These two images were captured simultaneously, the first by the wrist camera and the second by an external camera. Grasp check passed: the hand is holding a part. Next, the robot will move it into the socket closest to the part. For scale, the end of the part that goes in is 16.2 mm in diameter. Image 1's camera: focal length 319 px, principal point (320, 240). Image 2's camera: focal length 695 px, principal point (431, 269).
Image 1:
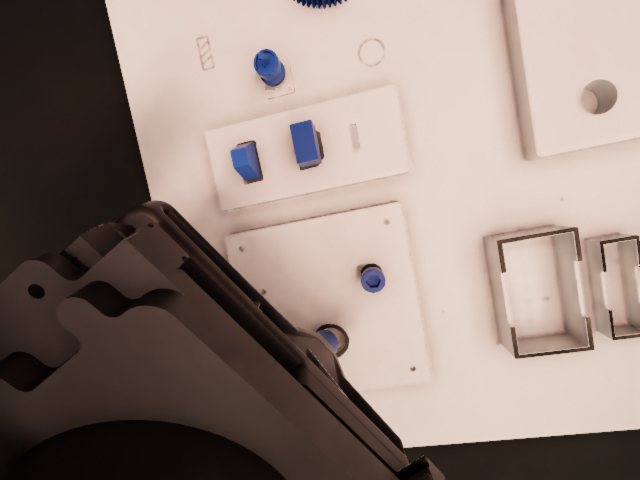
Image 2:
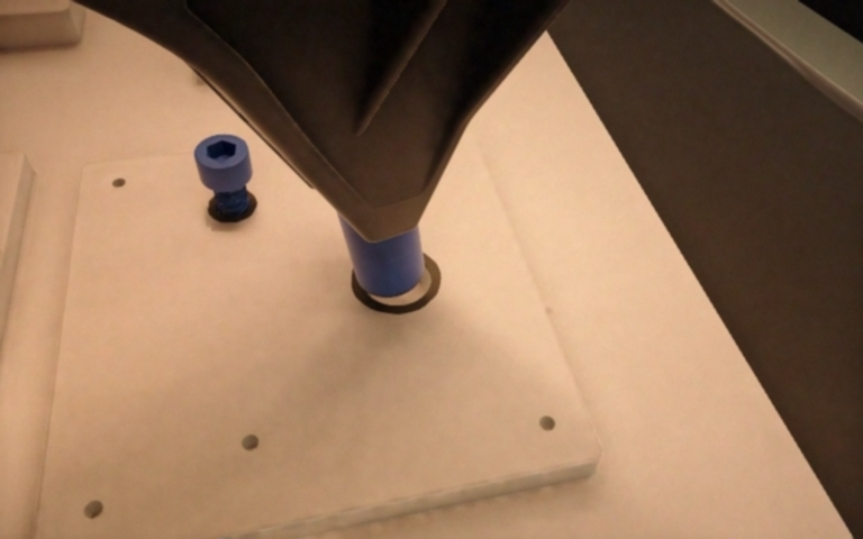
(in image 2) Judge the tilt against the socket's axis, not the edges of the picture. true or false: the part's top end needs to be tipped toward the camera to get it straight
false
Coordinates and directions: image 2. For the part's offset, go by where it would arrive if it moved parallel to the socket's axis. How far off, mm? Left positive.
1.5 mm
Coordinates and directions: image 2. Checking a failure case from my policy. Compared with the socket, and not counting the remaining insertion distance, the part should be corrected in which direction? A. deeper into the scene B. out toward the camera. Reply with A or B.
A
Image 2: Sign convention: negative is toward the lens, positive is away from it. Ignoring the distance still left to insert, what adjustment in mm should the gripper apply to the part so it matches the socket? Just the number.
3.2
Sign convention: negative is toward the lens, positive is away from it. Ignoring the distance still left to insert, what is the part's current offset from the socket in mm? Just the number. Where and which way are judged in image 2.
-3.2
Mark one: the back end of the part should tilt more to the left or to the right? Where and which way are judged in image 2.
right
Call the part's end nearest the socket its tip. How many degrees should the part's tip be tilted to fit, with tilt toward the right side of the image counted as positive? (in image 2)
-8°
